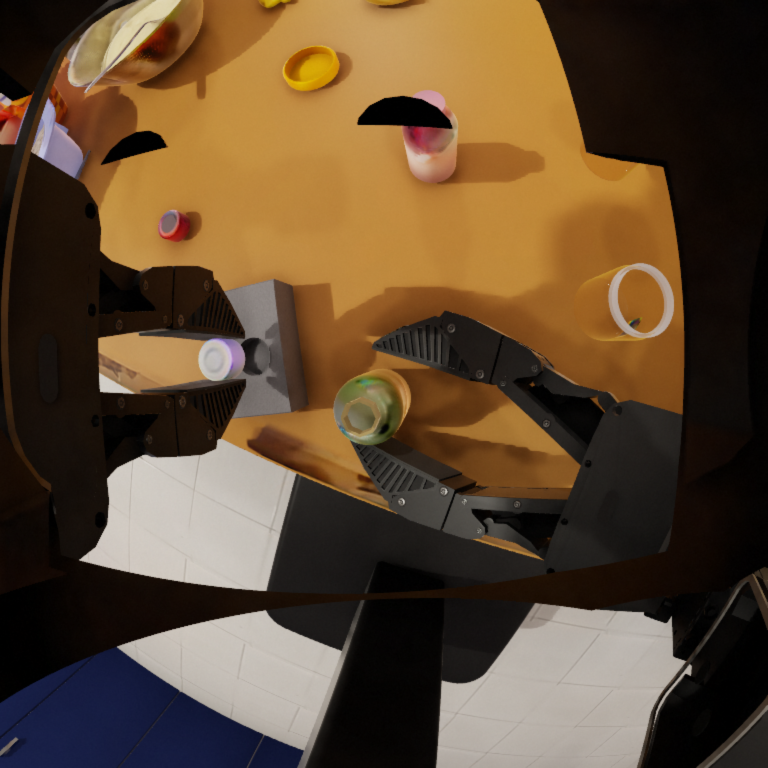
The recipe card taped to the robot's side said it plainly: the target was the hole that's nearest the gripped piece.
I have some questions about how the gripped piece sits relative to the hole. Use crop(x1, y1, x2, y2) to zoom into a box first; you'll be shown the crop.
crop(200, 300, 300, 400)
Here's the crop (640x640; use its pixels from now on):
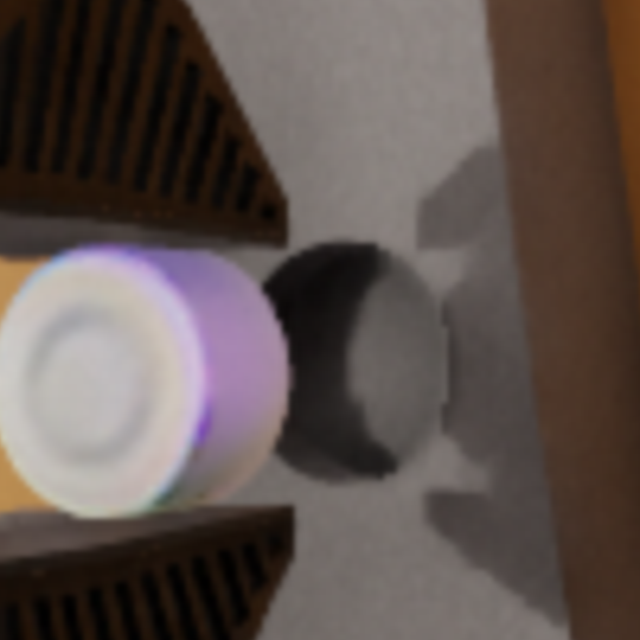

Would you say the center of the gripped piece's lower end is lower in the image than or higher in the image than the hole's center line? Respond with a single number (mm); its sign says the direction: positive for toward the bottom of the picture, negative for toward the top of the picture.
+0.1
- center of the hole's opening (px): (342, 363)
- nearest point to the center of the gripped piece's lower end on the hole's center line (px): (210, 374)
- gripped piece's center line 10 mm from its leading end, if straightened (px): (123, 382)
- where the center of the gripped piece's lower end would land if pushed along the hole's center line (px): (317, 366)
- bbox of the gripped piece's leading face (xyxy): [78, 247, 295, 507]
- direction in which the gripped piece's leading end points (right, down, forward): [0.13, -0.09, 0.99]
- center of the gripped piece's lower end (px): (183, 377)

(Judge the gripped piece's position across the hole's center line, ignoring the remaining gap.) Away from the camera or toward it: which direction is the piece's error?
Away from the camera.

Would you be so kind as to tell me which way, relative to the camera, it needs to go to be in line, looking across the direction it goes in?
Toward the camera
